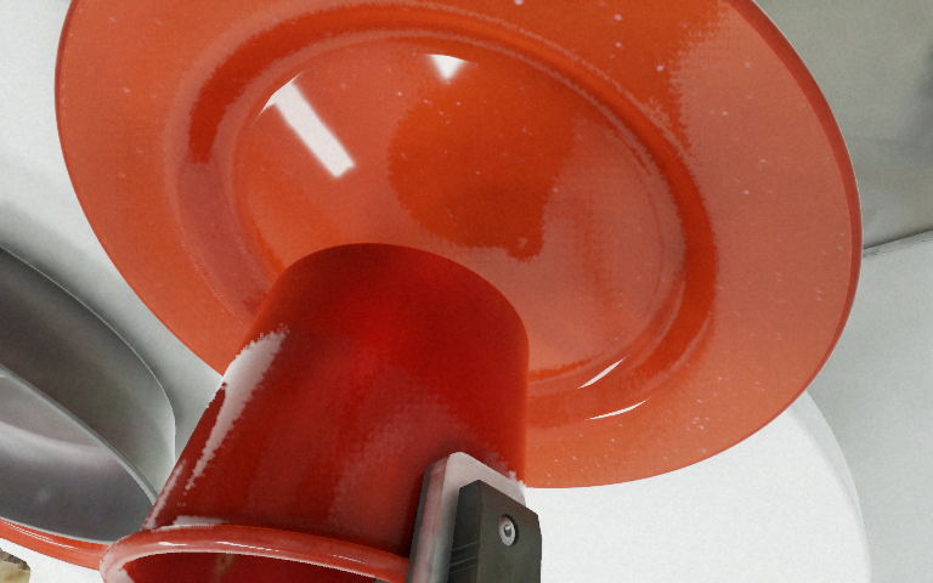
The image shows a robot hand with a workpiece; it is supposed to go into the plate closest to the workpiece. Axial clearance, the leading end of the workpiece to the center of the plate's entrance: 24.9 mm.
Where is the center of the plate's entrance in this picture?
(422, 300)
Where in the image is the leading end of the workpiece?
(399, 334)
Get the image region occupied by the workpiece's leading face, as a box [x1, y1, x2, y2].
[272, 239, 527, 405]
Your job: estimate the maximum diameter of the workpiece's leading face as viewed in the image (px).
259
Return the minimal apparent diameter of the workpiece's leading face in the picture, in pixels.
159
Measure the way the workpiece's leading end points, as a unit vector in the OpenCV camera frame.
[0.13, -0.72, 0.68]
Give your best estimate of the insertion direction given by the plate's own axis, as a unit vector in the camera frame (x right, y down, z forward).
[0.24, -0.70, 0.67]
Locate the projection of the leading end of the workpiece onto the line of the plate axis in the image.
(400, 356)
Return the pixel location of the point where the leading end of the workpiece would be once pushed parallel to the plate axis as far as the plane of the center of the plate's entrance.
(422, 278)
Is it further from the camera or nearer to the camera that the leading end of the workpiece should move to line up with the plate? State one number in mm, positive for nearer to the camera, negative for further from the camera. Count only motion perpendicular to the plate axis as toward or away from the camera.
-10.9
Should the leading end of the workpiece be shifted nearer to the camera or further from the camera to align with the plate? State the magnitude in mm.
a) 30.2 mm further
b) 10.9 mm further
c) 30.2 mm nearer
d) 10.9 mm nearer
b
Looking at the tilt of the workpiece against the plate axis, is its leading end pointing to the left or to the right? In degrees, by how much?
6.1° left
